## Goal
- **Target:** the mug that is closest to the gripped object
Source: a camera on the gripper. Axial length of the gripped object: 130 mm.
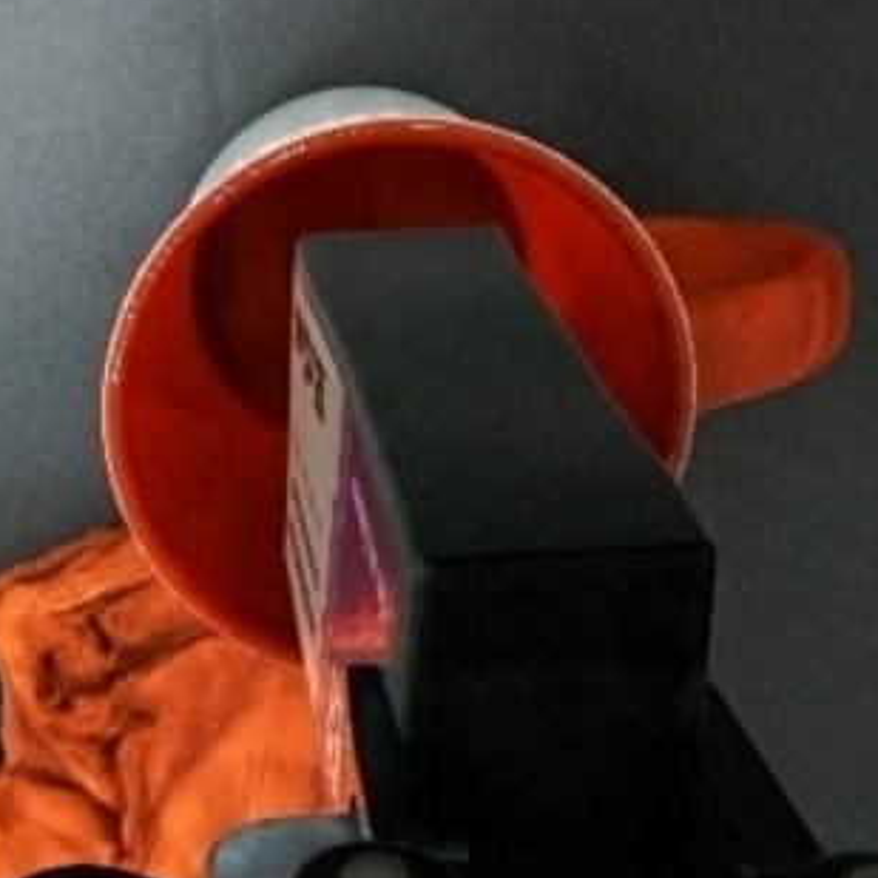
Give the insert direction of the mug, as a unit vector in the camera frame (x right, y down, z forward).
[0.05, -0.39, 0.92]
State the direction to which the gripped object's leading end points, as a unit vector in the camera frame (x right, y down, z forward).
[0.01, -0.40, 0.92]
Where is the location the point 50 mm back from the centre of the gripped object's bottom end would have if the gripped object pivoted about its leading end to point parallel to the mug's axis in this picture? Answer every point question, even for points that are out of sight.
(415, 512)
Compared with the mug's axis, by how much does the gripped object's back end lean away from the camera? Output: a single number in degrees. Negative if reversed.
1
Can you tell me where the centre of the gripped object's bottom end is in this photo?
(386, 401)
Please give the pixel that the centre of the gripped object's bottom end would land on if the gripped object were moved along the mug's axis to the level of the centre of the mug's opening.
(385, 400)
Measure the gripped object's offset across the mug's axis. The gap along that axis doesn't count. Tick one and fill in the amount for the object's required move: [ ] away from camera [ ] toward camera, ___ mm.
Away from camera, 3.7 mm
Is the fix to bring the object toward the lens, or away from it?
Away from the lens, 3.7 mm.
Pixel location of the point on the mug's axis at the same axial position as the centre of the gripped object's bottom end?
(396, 422)
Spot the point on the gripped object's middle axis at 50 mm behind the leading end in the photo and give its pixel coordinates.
(429, 517)
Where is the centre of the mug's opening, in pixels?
(396, 421)
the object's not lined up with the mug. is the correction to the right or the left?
to the right
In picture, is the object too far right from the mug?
No
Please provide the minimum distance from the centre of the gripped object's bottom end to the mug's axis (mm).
3.7 mm
